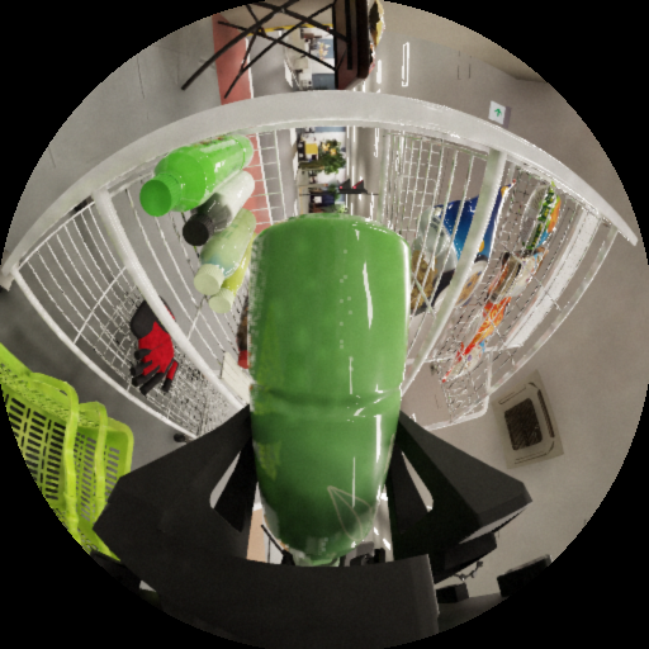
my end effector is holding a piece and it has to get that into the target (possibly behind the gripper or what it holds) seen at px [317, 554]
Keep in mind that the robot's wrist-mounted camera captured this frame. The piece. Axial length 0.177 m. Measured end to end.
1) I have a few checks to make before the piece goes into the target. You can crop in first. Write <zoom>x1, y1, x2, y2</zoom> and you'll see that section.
<zoom>250, 400, 450, 600</zoom>
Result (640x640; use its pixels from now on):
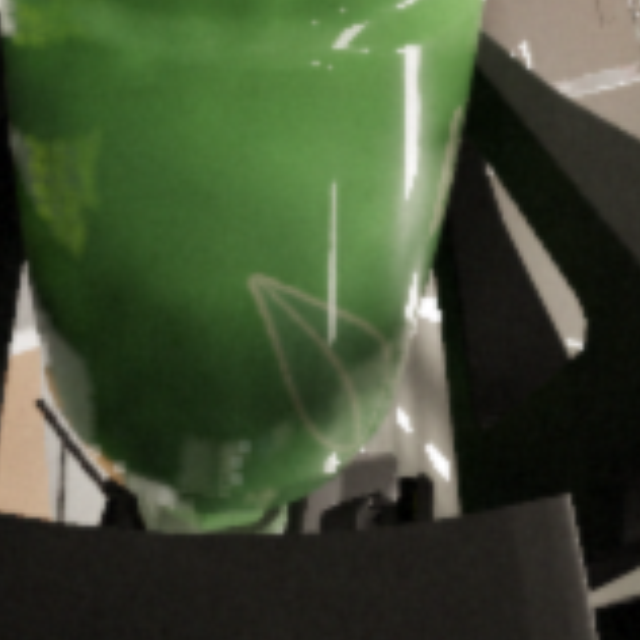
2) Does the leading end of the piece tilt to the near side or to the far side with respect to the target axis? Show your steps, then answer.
Leading end at [216, 479]
50 mm back along its center line: [223, 342]
If it were straight, that would be at [197, 311]
The difference has a component of 29.9 px to the near side
At about 3.5 px/mm, that's 29.9 / 3.5 = 8.5 mm
Its back end leans asin(8.5 / 50) = 10° that way, so its leading end points to the far side
Final answer: Far side
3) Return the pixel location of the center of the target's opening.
[216, 494]
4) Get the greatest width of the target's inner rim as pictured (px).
138 px
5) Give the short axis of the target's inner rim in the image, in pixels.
92 px
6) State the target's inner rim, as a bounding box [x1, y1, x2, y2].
[147, 450, 285, 543]
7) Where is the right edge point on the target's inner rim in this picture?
[285, 487]
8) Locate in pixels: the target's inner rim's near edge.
[222, 543]
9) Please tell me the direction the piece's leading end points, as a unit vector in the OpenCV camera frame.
[-0.04, 1.00, 0.07]
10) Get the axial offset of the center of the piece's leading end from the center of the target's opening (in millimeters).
5.8 mm
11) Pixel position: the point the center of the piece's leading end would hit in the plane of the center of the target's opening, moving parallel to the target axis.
[217, 494]
